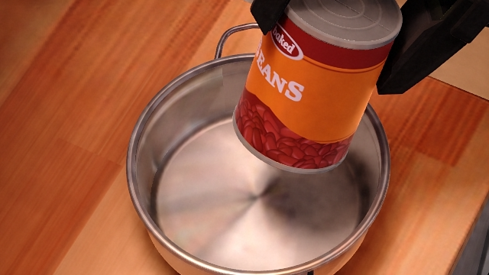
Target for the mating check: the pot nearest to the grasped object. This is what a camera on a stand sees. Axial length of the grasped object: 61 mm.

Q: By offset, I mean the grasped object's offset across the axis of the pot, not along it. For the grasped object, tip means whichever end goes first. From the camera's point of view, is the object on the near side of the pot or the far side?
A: The far side.

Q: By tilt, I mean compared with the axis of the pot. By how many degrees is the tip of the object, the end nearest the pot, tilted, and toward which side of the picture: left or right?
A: 16° to the left

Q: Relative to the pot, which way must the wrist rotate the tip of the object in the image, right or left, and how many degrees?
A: Right, 16 degrees

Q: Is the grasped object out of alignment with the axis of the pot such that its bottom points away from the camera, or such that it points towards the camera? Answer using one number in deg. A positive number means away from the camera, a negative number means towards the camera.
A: -17

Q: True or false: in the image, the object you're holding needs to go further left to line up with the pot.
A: True

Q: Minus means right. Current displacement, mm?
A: -12.0 mm

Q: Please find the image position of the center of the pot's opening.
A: (257, 159)

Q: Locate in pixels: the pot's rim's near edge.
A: (255, 270)

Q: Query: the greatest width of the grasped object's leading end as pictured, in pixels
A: 121 px

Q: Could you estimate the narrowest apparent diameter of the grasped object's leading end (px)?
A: 75 px

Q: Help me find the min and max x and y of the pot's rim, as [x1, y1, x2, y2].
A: [133, 59, 380, 269]

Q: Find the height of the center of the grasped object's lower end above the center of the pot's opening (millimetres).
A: 10.1 mm

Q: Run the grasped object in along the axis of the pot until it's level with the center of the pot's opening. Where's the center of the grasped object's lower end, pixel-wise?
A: (289, 147)

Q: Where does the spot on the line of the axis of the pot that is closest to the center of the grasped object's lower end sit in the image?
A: (257, 145)

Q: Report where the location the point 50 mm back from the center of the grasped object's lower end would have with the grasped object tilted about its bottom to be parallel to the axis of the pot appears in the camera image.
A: (292, 53)
